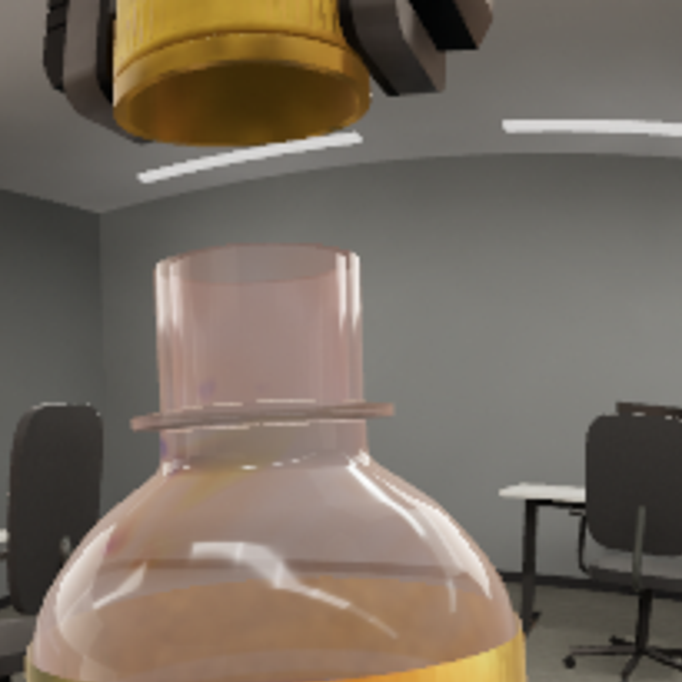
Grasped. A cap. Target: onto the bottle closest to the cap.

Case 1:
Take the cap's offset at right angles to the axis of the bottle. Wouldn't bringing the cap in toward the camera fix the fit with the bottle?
No

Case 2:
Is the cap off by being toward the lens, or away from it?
Toward the lens, 4 mm.

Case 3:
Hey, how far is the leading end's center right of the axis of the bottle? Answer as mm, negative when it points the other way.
-1

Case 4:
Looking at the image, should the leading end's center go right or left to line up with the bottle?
Right

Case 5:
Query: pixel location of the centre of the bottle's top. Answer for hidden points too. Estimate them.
[256, 264]

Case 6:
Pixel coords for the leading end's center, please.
[242, 108]

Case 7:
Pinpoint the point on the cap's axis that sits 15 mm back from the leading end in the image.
[240, 12]

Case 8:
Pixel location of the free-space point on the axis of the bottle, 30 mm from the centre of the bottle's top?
[253, 61]

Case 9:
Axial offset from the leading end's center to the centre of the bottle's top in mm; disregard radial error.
21 mm

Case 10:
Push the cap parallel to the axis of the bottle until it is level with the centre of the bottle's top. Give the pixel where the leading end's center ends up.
[244, 257]

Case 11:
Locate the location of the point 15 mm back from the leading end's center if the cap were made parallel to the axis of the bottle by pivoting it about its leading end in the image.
[241, 12]

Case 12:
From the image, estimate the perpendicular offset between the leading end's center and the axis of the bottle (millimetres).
4 mm
